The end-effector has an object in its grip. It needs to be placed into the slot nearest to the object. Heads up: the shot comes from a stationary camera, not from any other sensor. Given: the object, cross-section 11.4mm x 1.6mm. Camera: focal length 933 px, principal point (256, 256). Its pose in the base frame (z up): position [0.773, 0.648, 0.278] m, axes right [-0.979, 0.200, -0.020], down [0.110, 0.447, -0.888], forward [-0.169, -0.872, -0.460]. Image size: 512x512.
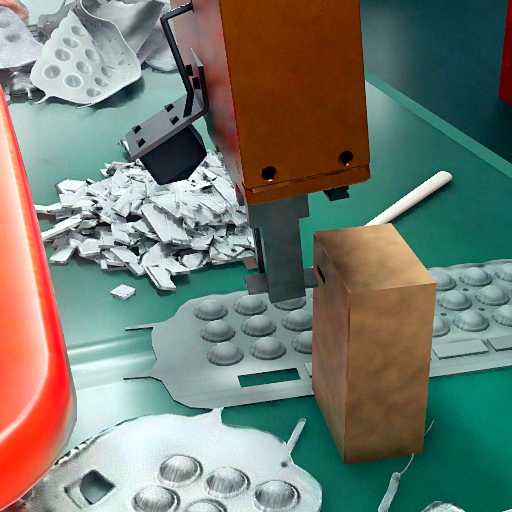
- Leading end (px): (315, 277)
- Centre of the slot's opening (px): (321, 274)
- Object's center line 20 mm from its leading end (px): (272, 282)
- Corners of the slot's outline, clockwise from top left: (317, 263), (325, 277), (325, 285), (317, 271)
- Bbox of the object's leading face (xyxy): [312, 267, 319, 287]
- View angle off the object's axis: 76°
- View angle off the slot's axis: 76°
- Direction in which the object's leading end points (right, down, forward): [0.98, -0.11, 0.18]
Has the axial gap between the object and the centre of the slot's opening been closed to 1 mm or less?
No
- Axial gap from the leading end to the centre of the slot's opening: 0.003 m
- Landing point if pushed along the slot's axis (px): (321, 276)
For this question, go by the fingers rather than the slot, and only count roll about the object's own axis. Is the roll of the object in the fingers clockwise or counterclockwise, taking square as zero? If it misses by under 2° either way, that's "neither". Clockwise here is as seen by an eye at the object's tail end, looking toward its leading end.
Clockwise
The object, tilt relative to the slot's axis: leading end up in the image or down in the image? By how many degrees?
0°
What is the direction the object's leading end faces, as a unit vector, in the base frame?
[-1.00, -0.01, -0.01]
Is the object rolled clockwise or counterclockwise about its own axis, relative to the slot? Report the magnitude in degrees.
16° clockwise
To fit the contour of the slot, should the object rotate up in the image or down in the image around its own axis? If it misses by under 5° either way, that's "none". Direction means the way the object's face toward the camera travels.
Up
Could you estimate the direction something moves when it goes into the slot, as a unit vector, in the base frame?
[-1.00, 0.00, 0.00]
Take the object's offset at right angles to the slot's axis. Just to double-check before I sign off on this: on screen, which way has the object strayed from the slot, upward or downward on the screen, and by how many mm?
Downward, 1 mm
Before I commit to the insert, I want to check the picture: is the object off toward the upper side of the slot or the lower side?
It's off toward the lower side in the picture.
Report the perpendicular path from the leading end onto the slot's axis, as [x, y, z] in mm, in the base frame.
[0.0, -0.3, 1.0]
